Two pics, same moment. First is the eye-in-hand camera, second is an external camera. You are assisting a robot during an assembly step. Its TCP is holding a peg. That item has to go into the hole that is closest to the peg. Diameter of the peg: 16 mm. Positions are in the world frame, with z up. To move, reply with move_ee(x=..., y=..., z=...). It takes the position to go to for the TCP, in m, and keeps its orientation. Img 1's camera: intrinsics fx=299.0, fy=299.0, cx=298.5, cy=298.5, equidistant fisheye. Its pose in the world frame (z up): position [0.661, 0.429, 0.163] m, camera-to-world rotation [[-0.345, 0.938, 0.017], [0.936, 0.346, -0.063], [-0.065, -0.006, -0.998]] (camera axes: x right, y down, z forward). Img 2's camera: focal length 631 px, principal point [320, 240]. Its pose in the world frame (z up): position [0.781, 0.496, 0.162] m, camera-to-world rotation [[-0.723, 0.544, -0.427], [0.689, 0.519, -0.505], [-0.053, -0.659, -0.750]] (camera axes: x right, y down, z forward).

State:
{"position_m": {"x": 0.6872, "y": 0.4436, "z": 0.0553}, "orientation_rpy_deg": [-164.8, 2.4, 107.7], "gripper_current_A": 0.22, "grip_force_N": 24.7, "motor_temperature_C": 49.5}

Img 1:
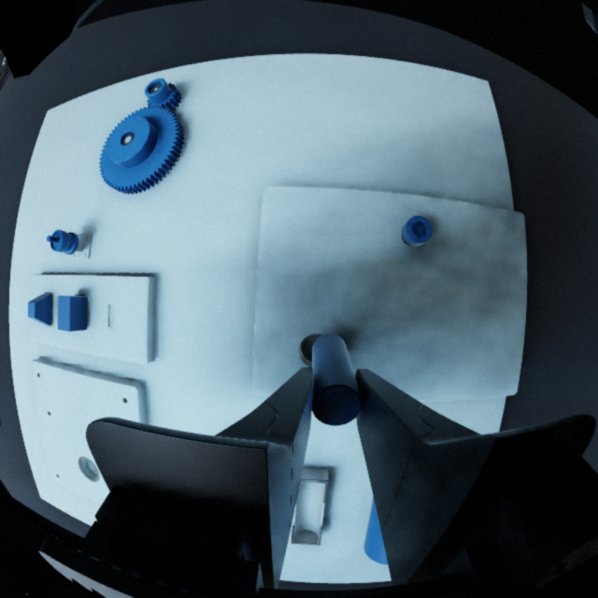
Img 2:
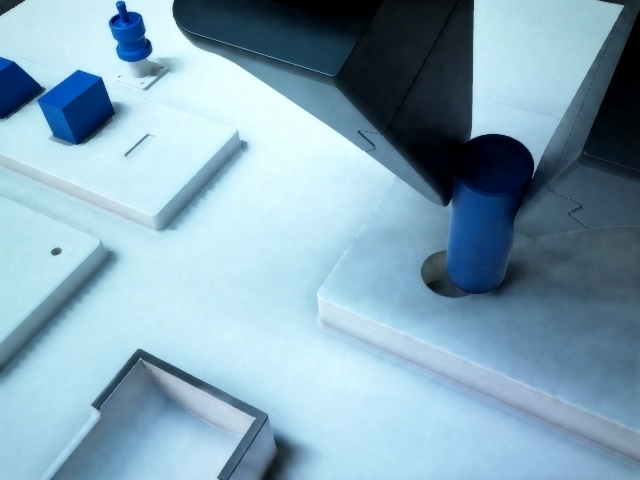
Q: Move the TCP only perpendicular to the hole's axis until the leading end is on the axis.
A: move_ee(x=0.6906, y=0.4385, z=0.0553)
